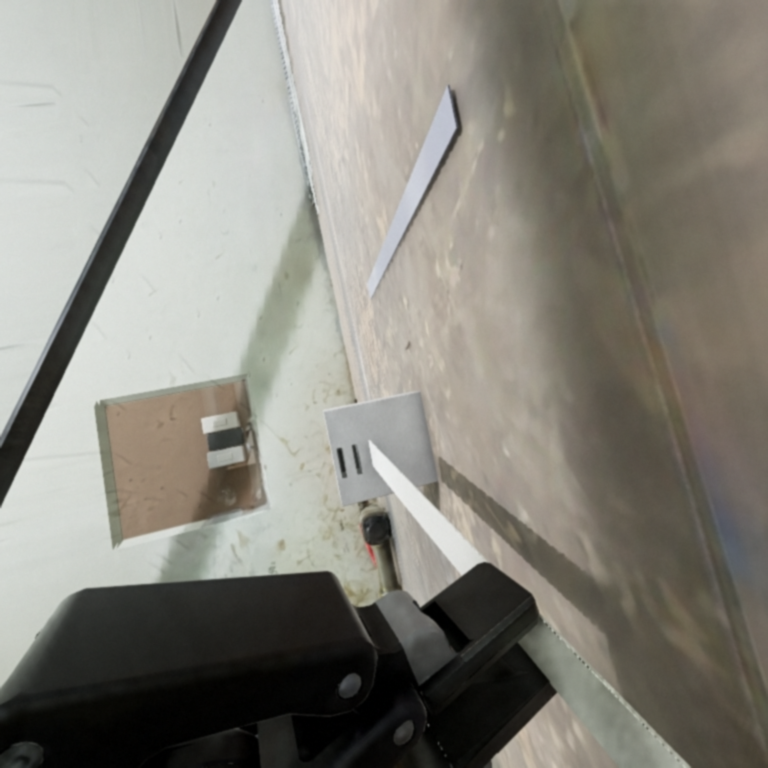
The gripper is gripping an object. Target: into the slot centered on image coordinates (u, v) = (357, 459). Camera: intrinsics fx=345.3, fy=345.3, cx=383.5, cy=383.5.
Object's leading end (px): (371, 453)
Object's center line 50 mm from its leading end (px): (393, 477)
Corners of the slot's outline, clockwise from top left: (351, 445), (357, 443), (362, 473), (357, 474)
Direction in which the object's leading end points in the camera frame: [-0.30, -0.11, 0.95]
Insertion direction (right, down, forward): [-0.19, 0.05, 0.98]

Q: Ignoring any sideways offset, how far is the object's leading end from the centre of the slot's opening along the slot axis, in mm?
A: Hard to tell from nearly end-on: roughly 12 to 41 mm. A side view would settle it.
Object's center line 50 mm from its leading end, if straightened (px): (383, 465)
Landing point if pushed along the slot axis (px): (367, 449)

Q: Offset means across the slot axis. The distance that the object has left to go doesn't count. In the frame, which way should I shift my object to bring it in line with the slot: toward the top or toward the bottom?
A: bottom

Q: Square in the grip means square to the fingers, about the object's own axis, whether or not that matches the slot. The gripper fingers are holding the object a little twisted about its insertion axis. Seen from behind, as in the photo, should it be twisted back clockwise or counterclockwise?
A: Counterclockwise

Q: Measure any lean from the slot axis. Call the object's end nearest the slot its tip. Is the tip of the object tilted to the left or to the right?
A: The tip is tilted to the left.

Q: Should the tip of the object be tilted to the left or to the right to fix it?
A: The tip should be tilted to the right.

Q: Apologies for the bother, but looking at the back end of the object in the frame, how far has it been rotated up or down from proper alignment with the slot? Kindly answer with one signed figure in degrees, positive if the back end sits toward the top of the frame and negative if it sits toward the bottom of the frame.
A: -9°

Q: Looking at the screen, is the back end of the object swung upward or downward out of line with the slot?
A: downward
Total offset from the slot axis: 11.4 mm
